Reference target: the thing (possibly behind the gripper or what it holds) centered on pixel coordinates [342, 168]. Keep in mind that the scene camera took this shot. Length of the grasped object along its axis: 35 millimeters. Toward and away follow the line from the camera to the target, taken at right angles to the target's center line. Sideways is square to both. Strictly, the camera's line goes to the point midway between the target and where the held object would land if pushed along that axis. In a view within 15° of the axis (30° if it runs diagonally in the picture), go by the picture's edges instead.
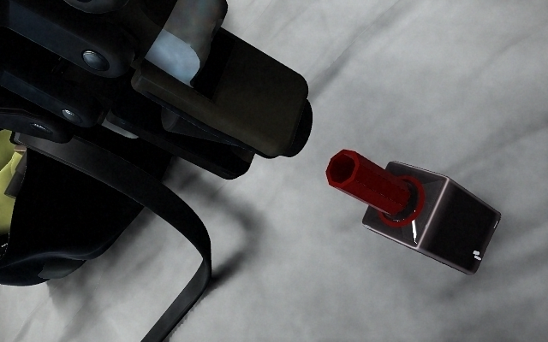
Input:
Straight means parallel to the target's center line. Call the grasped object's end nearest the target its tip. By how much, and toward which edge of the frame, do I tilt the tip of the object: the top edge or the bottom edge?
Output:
13° toward the bottom edge
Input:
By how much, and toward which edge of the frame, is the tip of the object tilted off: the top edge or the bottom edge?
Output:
13° toward the top edge
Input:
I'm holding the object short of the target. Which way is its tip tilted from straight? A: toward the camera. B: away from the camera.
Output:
A
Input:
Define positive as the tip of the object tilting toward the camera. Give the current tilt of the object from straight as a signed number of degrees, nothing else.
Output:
6
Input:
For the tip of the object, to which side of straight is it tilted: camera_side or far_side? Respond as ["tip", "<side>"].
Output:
["tip", "camera_side"]
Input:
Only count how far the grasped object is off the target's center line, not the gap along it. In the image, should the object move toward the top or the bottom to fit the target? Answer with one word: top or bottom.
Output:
bottom
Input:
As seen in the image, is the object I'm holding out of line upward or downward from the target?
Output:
upward
